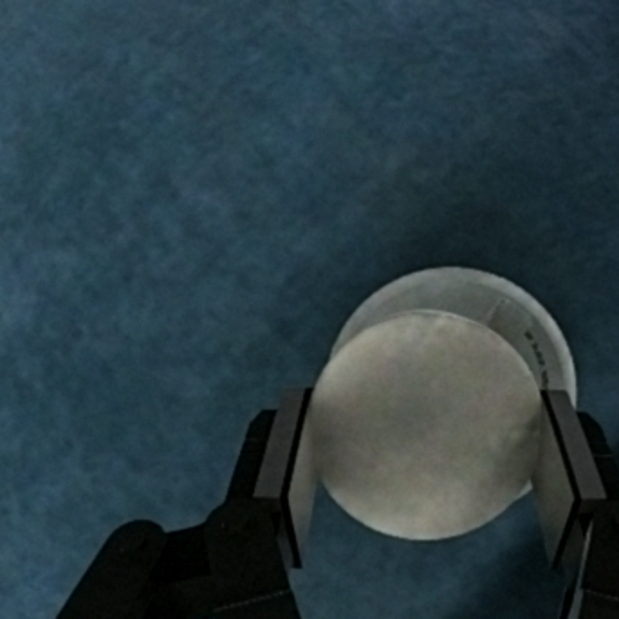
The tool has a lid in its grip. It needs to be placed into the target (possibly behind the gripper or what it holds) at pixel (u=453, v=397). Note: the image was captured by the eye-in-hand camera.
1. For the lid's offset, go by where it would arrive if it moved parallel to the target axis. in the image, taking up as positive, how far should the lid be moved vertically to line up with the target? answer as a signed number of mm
+2.2 mm
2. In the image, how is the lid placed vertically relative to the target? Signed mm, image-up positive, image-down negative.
-2.2 mm
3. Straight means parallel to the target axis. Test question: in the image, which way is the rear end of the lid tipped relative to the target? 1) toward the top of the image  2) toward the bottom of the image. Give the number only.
2
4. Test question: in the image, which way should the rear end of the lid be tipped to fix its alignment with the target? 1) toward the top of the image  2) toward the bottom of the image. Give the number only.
1
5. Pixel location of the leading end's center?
(423,412)
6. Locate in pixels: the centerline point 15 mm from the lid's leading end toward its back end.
(426,428)
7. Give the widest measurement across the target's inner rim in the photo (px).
233 px
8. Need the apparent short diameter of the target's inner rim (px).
230 px
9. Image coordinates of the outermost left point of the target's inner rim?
(333,396)
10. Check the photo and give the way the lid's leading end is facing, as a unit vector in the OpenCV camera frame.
[0.03, -0.29, 0.96]
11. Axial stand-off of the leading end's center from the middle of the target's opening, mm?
Can't tell exactly when looking along the axis: probably 5 to 22 mm. A side view would settle it.
